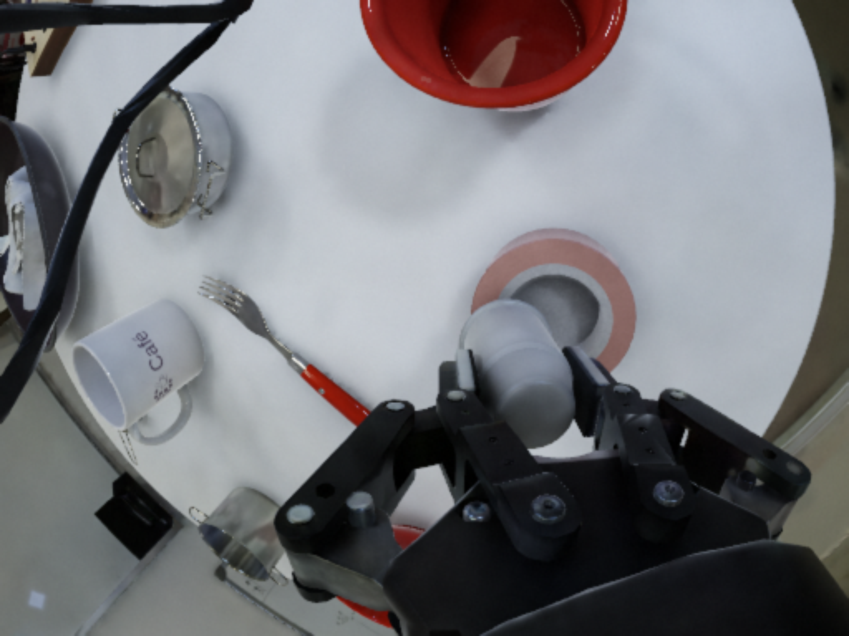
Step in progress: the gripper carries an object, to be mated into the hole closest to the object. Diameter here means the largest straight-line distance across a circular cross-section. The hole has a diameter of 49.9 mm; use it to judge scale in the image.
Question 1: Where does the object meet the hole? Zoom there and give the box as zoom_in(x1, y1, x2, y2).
zoom_in(330, 170, 680, 520)
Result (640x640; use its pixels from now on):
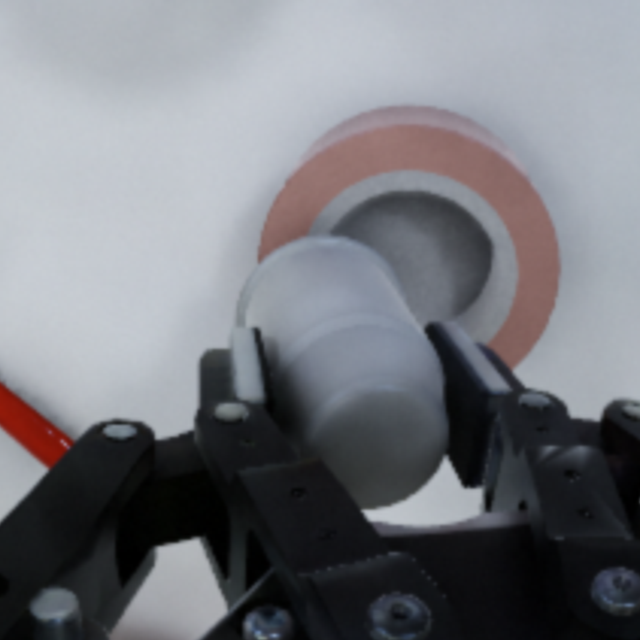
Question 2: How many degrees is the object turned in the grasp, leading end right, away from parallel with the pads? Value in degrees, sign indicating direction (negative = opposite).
0
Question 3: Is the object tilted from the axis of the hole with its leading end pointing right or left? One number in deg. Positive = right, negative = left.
-15
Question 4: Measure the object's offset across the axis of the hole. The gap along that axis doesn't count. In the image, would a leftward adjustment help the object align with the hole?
No
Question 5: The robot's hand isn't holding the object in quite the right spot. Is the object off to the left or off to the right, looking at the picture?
It's off to the left.
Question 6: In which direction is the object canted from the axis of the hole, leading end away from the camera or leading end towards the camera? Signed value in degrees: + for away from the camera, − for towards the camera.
8
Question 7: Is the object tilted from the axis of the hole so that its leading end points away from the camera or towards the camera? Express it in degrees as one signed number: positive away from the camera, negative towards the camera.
8
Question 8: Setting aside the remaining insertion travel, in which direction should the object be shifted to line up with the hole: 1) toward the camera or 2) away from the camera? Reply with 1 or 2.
1
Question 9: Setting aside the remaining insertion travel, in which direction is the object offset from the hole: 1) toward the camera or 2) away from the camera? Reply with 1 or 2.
2
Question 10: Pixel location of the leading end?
[320, 317]
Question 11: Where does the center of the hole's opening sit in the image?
[408, 278]
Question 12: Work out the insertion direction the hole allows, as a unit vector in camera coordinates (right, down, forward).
[0.30, -0.39, 0.87]
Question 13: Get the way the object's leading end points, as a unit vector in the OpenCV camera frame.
[0.03, -0.29, 0.96]
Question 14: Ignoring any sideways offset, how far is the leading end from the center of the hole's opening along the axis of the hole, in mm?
8.8 mm
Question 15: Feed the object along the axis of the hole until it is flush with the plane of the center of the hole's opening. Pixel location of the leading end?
[324, 303]
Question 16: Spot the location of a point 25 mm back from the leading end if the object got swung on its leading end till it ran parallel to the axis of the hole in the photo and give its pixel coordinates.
[307, 363]
